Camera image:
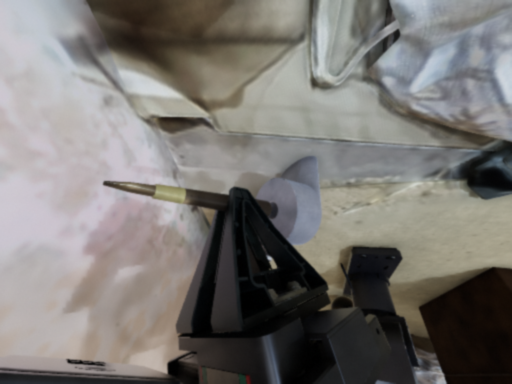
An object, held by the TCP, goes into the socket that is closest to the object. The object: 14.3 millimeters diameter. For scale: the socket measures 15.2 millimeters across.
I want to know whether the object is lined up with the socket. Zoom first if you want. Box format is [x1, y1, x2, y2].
[200, 160, 300, 260]
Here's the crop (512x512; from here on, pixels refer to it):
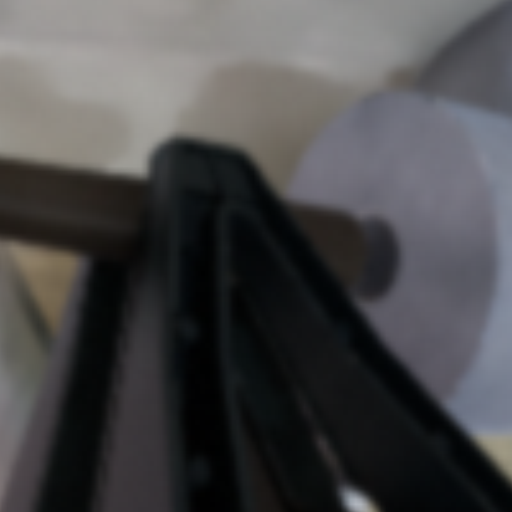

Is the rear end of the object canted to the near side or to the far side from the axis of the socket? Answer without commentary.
near side

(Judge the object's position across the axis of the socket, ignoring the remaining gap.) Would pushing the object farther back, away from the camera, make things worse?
No

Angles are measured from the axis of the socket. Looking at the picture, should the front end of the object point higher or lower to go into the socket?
higher

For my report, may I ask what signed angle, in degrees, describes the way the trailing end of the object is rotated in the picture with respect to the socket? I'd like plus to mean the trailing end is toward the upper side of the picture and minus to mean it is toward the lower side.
+1.7°
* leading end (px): [340, 253]
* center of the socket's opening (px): [369, 258]
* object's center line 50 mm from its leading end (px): [69, 209]
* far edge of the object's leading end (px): [310, 249]
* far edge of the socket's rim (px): [341, 255]
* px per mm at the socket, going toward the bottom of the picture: 5.7
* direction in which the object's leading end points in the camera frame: [0.74, 0.17, 0.65]
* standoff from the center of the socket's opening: 11 mm
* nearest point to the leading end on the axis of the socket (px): [320, 253]
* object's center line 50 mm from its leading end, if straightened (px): [49, 218]
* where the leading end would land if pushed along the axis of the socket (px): [390, 259]
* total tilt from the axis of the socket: 6.7 degrees
